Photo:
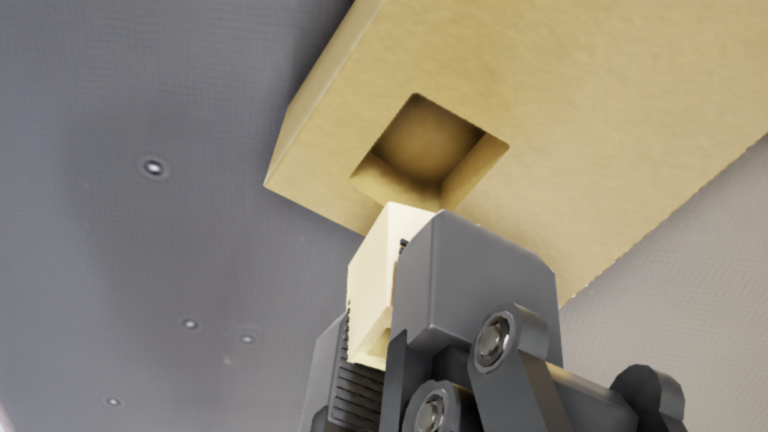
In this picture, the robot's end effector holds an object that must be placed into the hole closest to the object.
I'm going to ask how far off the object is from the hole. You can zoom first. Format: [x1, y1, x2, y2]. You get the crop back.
[280, 40, 650, 410]
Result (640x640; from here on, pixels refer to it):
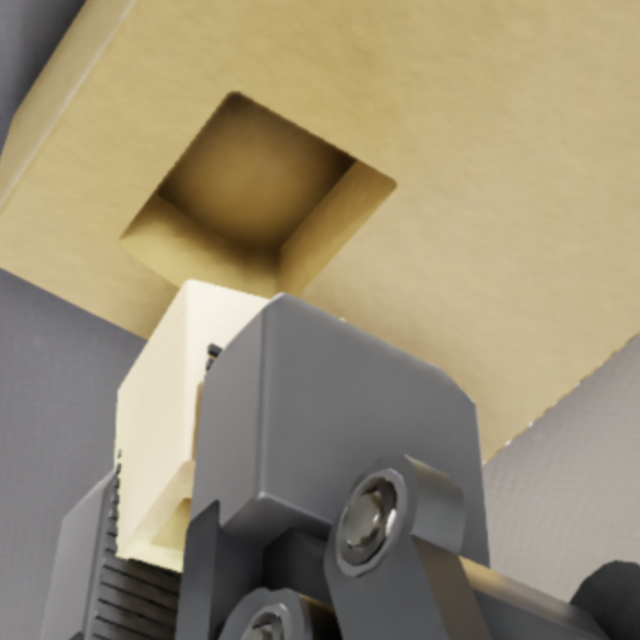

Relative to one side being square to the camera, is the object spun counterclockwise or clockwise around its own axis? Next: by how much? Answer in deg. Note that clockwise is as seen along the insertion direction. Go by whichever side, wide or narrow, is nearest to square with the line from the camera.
Clockwise, 23°

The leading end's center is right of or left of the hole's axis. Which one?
Left

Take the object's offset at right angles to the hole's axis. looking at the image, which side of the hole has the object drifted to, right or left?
left

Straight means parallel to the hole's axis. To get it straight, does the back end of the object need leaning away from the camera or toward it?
Toward the camera

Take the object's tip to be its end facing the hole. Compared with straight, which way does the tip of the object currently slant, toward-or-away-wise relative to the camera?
Toward the camera

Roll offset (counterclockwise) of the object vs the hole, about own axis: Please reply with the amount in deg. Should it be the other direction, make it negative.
9

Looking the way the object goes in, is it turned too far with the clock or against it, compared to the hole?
Against it

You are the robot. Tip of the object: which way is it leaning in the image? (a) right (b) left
b

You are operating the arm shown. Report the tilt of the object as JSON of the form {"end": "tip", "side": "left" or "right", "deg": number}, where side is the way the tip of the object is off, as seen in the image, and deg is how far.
{"end": "tip", "side": "left", "deg": 5}

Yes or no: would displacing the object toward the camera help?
Yes
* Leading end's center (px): [226, 360]
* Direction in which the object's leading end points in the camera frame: [0.01, -0.77, 0.63]
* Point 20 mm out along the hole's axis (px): [233, 401]

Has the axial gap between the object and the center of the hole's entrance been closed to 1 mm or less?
No
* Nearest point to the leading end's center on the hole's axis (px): [244, 278]
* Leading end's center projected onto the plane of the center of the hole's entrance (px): [232, 301]
